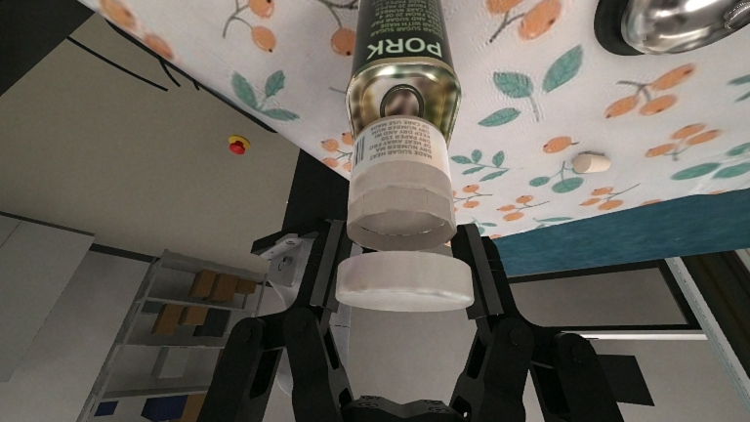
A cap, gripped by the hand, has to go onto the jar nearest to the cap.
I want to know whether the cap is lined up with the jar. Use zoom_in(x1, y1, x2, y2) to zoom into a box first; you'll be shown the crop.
zoom_in(300, 170, 490, 360)
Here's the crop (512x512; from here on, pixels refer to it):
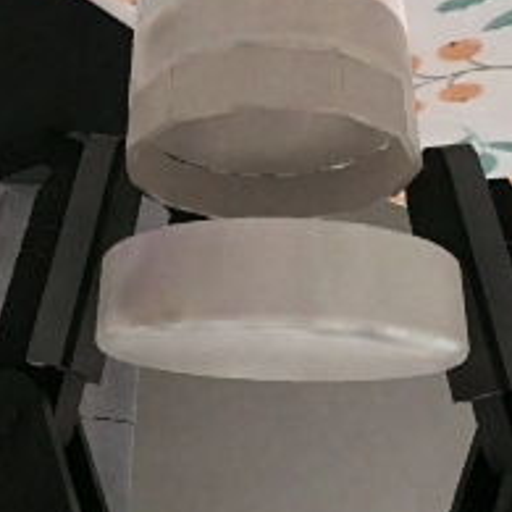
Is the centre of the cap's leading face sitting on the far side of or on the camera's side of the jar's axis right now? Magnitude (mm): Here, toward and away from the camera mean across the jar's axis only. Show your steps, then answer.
Leading end at (276, 273), jar at (270, 173)
Gap along the axis ≈ 15.7 mm
Pushed straight on, it lands at (274, 181)
Its miss has a component of 7.9 px away from the camera
Scale that way ≈ 2.34 px/mm
Offset = 7.9 / 2.34 = 3.4 mm
Answer: 3.4 mm to the far side
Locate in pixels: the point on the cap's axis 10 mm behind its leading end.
(276, 339)
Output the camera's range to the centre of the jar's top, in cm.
11.3 cm
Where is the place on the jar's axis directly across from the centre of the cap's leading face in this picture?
(271, 267)
